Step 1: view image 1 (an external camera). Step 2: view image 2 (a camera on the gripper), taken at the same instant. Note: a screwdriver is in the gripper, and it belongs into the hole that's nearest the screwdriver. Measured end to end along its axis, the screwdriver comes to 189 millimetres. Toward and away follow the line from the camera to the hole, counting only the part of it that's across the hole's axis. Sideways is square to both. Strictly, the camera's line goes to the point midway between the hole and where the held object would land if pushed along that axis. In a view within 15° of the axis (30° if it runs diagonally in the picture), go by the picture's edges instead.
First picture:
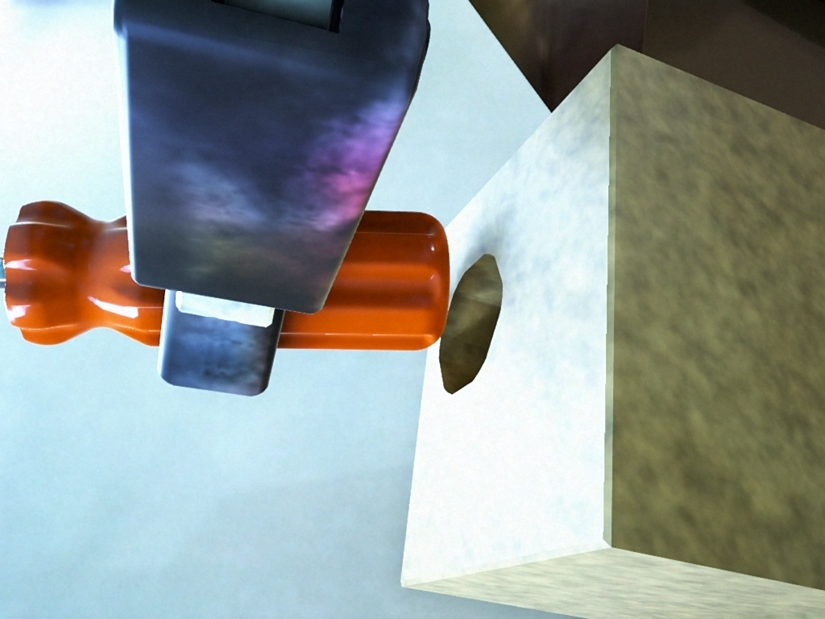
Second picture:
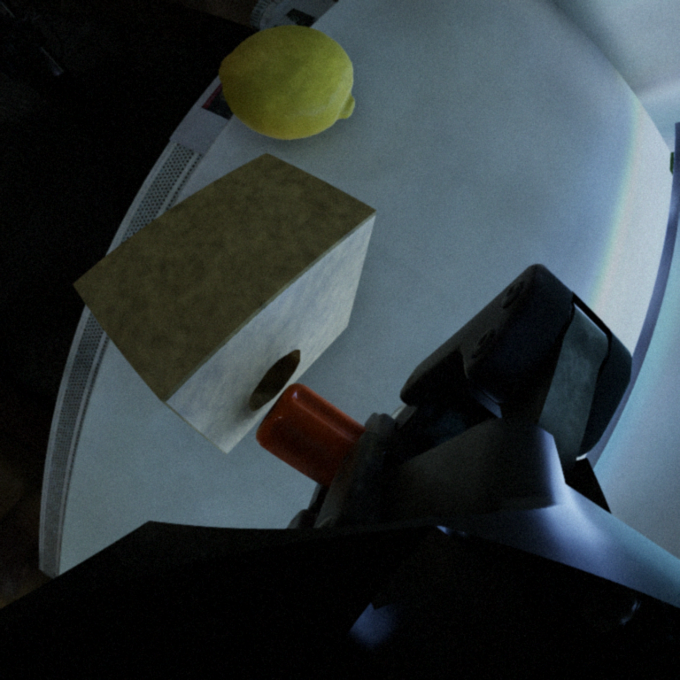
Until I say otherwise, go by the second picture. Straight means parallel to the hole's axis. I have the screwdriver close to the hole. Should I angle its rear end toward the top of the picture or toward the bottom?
Bottom
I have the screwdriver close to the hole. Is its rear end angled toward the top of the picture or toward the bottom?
Top
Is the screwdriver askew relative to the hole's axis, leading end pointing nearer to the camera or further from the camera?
Nearer
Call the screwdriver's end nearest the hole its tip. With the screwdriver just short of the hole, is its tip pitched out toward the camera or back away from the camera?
Out toward the camera
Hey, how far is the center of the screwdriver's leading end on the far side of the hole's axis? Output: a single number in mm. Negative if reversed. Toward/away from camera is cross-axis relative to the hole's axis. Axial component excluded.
-0.1
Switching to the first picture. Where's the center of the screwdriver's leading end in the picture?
[443, 281]
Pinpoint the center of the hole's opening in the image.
[468, 323]
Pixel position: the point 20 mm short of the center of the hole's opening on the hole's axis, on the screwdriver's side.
[379, 298]
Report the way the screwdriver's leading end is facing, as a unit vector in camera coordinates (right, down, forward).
[0.99, 0.02, 0.11]
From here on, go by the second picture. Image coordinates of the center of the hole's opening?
[275, 381]
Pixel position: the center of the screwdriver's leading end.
[272, 408]
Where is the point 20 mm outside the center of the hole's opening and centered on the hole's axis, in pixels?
[315, 413]
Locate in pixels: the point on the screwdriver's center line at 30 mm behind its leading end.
[335, 451]
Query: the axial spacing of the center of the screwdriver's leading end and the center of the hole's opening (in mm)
6.1 mm
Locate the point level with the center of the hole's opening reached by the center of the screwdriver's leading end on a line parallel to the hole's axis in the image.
[260, 398]
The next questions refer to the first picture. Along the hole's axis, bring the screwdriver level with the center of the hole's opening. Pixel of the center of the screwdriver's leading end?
[468, 289]
